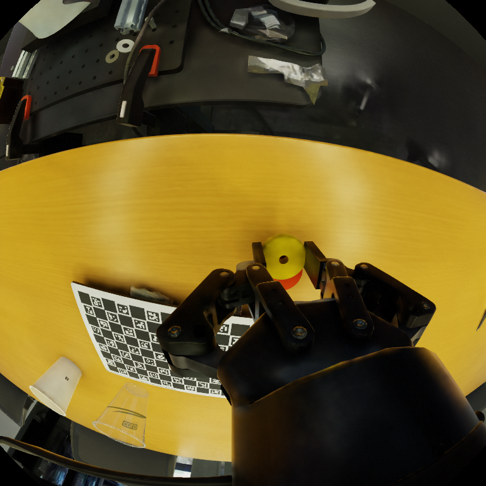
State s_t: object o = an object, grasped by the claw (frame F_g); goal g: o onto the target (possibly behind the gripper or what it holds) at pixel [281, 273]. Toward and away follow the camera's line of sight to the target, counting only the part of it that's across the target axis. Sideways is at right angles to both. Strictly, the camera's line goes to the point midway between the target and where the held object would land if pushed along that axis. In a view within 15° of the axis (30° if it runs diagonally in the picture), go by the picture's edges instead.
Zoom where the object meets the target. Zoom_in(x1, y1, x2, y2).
zoom_in(210, 160, 360, 310)
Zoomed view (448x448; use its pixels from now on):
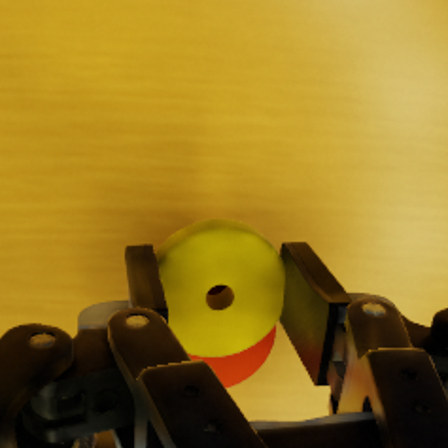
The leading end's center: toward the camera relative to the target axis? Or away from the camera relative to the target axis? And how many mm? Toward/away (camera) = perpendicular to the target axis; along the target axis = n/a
toward, 18 mm
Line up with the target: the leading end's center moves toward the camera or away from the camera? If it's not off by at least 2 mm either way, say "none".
away
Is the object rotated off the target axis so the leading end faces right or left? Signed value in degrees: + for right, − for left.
-0.3
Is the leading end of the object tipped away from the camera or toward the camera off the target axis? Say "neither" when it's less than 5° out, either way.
neither
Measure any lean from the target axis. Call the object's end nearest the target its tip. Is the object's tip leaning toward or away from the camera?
It's leaning toward the camera.
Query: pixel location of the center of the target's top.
[213, 337]
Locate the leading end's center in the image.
[213, 282]
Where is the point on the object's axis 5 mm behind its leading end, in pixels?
[217, 290]
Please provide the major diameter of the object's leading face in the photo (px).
138 px
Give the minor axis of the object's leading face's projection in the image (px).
122 px
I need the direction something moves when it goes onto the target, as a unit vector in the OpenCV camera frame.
[0.01, -0.33, 0.94]
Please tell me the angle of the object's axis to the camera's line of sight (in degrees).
28.1°
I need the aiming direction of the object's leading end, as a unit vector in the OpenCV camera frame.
[-0.02, -0.39, 0.92]
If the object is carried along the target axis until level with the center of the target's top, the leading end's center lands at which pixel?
[211, 277]
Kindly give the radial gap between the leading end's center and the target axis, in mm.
19 mm
